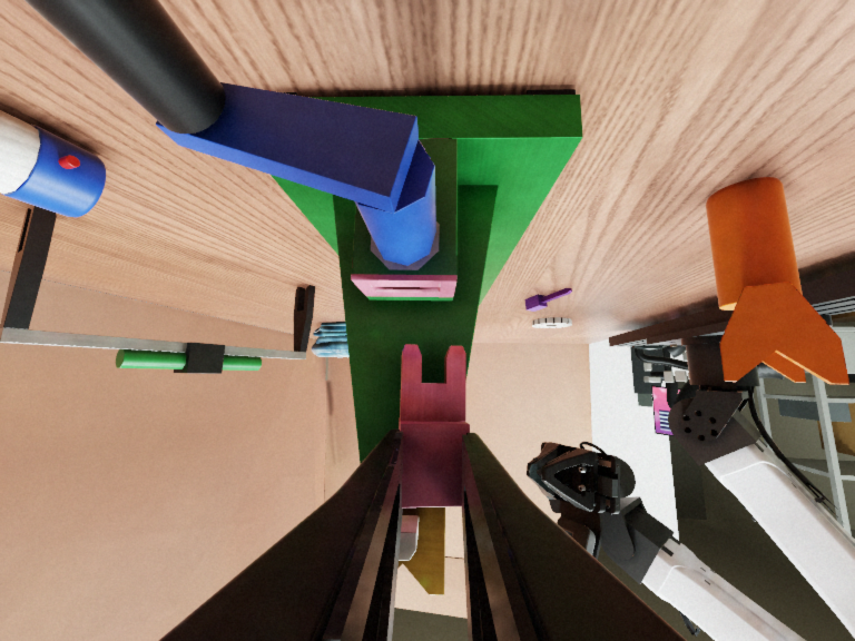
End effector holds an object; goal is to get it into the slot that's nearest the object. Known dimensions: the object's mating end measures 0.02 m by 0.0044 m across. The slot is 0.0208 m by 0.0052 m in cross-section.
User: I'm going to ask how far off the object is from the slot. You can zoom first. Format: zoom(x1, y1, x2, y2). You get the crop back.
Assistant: zoom(280, 180, 610, 510)
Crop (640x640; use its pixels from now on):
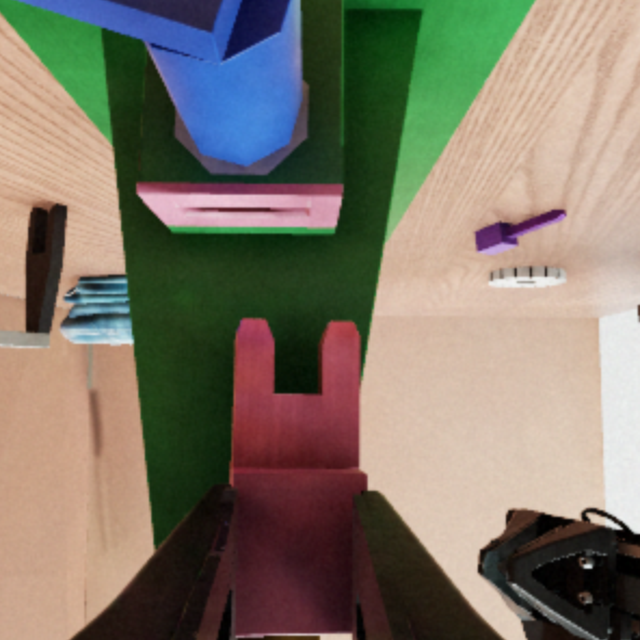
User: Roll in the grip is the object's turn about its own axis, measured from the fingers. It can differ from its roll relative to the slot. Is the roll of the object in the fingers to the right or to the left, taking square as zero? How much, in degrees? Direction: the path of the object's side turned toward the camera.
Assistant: 7° right
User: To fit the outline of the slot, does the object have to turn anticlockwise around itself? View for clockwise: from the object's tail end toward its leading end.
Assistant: yes
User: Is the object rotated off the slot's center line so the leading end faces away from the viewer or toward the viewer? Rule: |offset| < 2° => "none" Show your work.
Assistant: If it were straight, the object would be seen about 85° from end-on
It's seen about 85° from end-on
Its tail end leans 85 - 85 = 0°
So: none
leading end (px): [297, 320]
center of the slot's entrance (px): [244, 212]
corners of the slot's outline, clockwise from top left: [180, 207], [306, 209], [306, 217], [187, 216]
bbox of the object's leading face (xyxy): [237, 318, 357, 323]
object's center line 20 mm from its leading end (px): [295, 446]
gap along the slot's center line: 18.4 mm
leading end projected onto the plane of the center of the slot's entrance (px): [299, 212]
